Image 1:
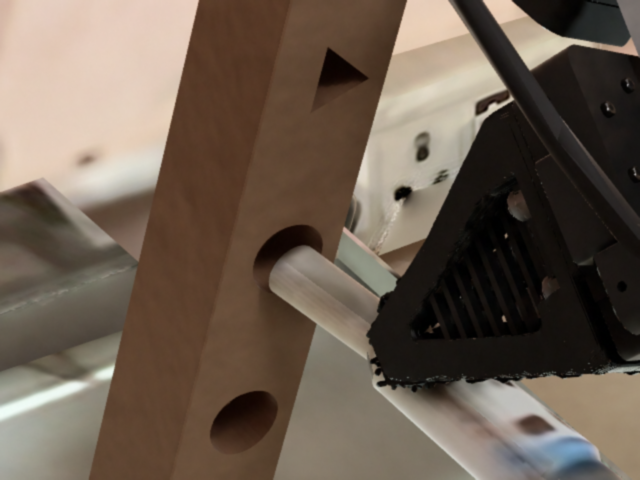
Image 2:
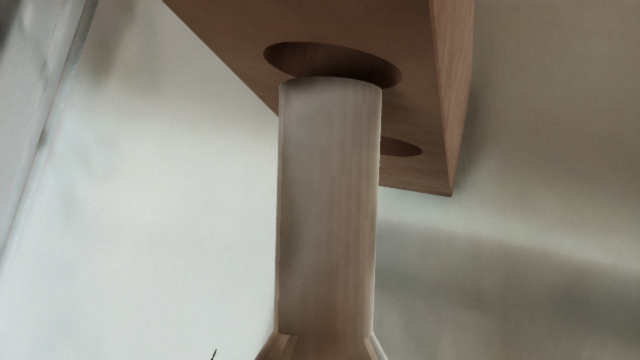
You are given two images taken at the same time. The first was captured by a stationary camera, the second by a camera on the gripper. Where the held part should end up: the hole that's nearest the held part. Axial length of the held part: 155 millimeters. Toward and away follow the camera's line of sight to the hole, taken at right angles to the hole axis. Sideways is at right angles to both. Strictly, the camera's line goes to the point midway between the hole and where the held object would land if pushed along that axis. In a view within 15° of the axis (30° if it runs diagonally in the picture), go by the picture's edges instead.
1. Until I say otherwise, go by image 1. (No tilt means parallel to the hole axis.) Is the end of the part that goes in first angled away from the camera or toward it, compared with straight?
toward
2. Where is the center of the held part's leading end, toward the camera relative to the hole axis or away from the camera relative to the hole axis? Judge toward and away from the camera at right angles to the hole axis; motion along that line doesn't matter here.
Away
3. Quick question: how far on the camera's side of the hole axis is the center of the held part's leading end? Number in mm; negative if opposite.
-1.0
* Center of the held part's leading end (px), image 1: [291, 268]
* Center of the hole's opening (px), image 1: [288, 258]
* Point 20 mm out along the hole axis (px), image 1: [327, 294]
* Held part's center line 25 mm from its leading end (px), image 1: [349, 316]
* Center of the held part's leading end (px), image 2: [330, 87]
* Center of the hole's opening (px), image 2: [332, 67]
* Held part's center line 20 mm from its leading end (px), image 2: [322, 208]
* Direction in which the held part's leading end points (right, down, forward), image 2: [0.07, -0.99, 0.13]
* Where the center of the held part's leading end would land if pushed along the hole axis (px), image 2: [333, 71]
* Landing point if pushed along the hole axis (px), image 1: [286, 263]
